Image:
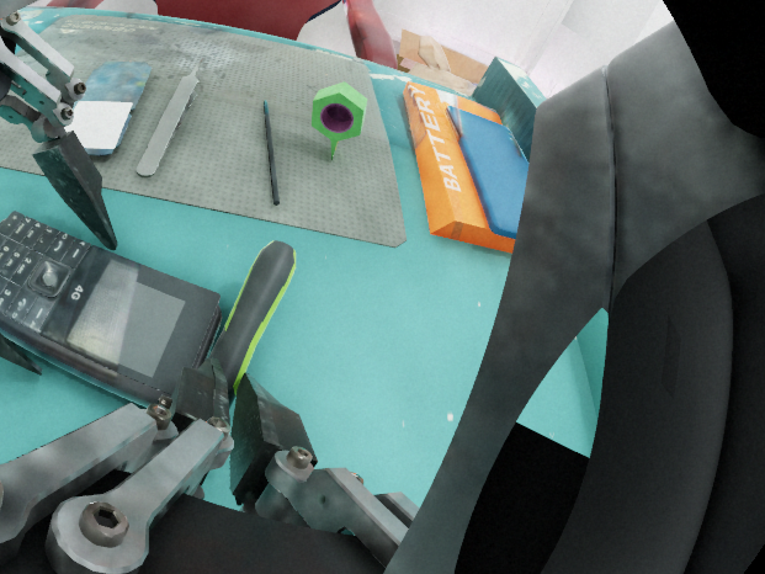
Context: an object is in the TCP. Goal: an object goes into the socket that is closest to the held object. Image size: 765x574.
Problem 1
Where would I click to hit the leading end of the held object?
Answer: (284, 246)

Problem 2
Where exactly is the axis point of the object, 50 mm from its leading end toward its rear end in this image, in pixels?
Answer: (234, 350)

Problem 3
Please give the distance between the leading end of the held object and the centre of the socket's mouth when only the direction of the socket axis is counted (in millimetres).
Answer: 115.7 mm

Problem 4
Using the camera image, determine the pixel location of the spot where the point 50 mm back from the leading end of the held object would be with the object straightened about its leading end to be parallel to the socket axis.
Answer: (243, 344)

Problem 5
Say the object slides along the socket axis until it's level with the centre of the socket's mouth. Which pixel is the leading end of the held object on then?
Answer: (337, 119)

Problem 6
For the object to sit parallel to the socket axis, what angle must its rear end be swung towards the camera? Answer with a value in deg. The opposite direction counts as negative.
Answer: +14.8

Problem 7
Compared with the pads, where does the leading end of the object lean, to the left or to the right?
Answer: Right

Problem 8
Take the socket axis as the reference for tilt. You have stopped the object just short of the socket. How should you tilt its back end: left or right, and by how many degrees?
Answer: Right, 2.5°

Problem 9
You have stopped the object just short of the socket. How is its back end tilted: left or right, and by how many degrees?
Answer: Left, 2.5°
